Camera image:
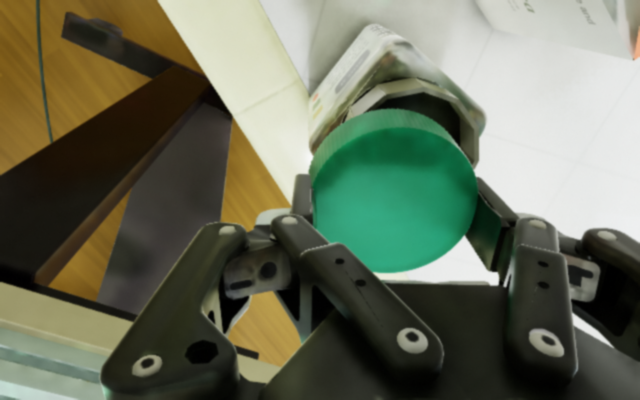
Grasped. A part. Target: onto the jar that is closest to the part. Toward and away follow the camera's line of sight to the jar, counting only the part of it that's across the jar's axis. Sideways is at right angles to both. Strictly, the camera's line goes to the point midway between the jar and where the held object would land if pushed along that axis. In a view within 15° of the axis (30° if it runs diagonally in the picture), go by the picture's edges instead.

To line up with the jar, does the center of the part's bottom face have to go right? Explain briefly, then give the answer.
Leading end at (384, 184), jar at (410, 158)
Gap along the axis ≈ 4.7 mm
Pushed straight on, it lands at (382, 179)
Its miss has a component of 34.9 px left
Scale that way ≈ 2.35 px/mm
Offset = 34.9 / 2.35 = 14.9 mm
Final answer: yes
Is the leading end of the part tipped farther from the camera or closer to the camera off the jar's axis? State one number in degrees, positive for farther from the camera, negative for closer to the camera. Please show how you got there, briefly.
If it were straight, the part would be seen about 28° from end-on
It's seen about 29° from end-on
Its rear end leans 29 - 28 = 1° farther from the camera, so its leading end points closer to the camera
Final answer: -1
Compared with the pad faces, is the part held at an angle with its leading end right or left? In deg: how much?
0°
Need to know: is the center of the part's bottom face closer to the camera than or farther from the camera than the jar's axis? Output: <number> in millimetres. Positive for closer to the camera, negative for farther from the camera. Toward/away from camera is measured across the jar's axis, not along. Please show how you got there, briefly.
Leading end at (384, 184), jar at (410, 158)
Gap along the axis ≈ 4.7 mm
Pushed straight on, it lands at (382, 179)
Its miss has a component of 6.5 px farther from the camera
Scale that way ≈ 2.05 px/mm
Offset = 6.5 / 2.05 = 3.2 mm
Final answer: -3.2
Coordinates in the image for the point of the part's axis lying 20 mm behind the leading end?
(392, 207)
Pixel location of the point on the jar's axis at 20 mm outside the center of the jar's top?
(422, 178)
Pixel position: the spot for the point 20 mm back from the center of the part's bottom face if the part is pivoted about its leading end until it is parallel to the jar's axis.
(393, 206)
